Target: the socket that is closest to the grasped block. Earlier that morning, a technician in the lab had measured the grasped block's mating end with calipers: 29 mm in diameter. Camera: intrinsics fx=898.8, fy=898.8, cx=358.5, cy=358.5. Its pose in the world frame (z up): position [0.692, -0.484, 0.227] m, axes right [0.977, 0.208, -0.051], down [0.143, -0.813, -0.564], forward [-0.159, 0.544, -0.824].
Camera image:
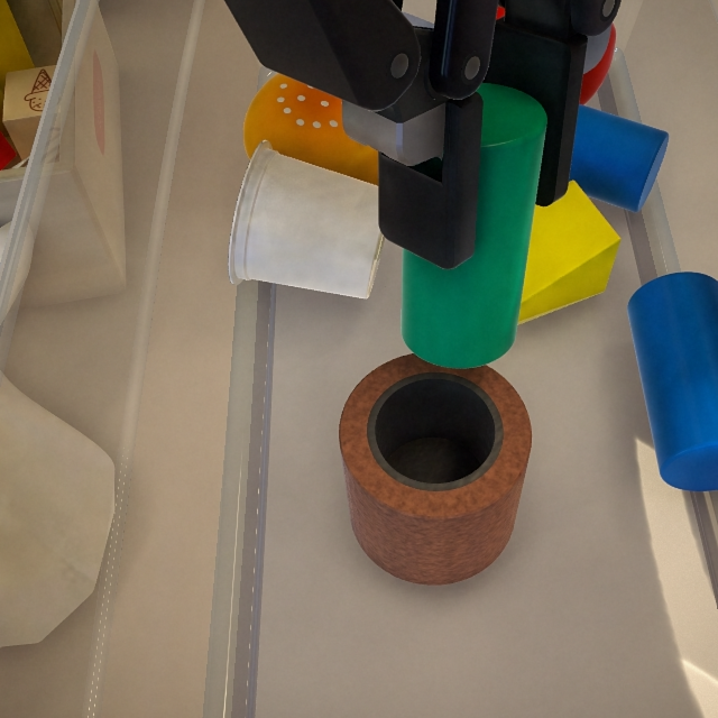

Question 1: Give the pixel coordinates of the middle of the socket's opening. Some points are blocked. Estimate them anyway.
(434, 429)
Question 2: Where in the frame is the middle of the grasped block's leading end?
(458, 332)
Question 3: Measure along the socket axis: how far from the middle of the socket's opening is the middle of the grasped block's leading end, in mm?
16.6 mm
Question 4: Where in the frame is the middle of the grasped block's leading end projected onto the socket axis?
(435, 394)
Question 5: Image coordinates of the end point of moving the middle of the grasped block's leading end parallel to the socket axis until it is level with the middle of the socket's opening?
(455, 369)
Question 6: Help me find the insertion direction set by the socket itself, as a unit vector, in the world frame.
[0.00, 0.00, -1.00]
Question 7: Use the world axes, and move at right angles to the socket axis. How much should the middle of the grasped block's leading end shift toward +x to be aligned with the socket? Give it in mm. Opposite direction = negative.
-2.5
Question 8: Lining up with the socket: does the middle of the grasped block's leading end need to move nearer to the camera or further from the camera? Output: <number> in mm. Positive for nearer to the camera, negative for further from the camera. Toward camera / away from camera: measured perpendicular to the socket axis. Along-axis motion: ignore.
18.7
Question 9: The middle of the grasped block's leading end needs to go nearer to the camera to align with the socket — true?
yes
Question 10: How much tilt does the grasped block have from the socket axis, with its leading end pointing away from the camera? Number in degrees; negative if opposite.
-14.1
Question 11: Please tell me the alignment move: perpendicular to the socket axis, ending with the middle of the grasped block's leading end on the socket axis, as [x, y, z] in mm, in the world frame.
[-2.5, -19.1, 0.0]
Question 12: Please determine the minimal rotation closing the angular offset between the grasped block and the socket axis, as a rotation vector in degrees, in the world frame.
[14, 1, 0]
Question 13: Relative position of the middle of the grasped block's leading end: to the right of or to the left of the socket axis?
right
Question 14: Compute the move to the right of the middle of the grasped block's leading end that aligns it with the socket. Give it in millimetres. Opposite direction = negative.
-4.6
